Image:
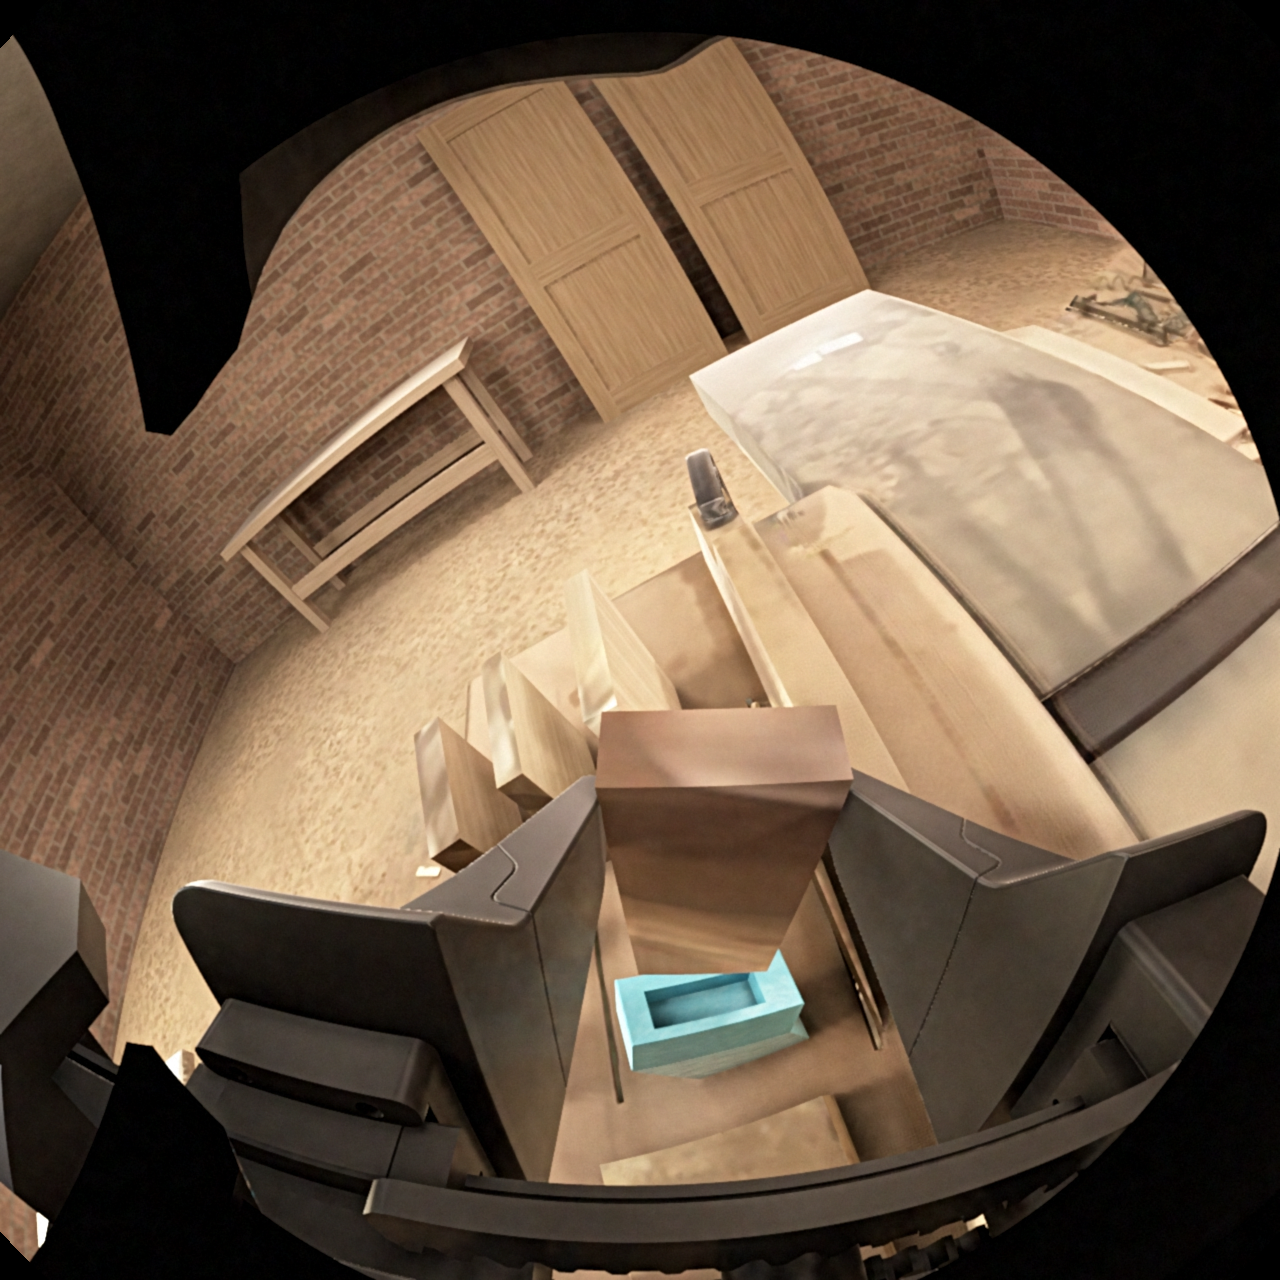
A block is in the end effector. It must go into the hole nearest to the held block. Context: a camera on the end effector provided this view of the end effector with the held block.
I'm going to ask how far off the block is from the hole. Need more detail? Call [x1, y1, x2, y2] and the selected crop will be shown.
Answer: [310, 460, 1020, 1170]
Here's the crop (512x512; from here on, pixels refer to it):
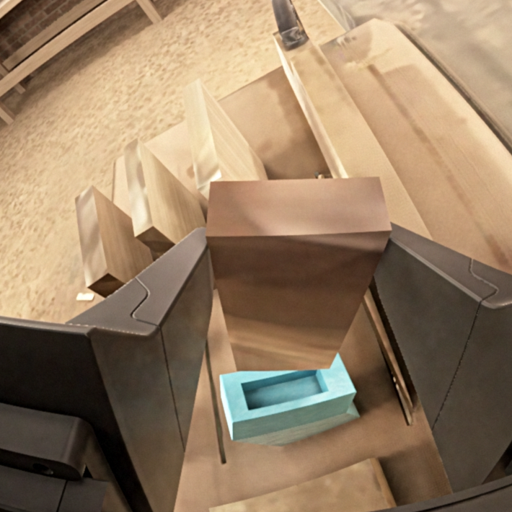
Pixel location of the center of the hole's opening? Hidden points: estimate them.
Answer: (284, 388)
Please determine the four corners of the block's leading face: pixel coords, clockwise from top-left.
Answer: (237, 339), (327, 337), (329, 368), (236, 371)
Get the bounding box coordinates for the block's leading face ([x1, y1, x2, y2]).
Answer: [236, 337, 329, 371]
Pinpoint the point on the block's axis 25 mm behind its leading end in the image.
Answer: (285, 337)
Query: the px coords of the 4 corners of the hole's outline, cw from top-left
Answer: (240, 383), (318, 365), (329, 391), (248, 410)
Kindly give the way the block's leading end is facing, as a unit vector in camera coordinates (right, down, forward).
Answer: [0.06, 0.72, 0.69]
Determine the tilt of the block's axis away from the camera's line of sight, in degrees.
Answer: 17°
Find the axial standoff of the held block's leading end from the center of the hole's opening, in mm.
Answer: 33 mm
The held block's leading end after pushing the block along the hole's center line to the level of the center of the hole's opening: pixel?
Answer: (278, 386)
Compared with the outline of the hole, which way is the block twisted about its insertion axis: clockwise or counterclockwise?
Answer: It's twisted clockwise.
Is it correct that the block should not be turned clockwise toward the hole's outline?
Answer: Yes
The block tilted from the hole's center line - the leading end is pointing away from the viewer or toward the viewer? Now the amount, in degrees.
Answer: Away, 15°
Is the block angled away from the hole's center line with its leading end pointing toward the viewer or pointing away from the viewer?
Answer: Away
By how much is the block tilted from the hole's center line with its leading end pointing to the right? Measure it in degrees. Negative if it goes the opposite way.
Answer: 0
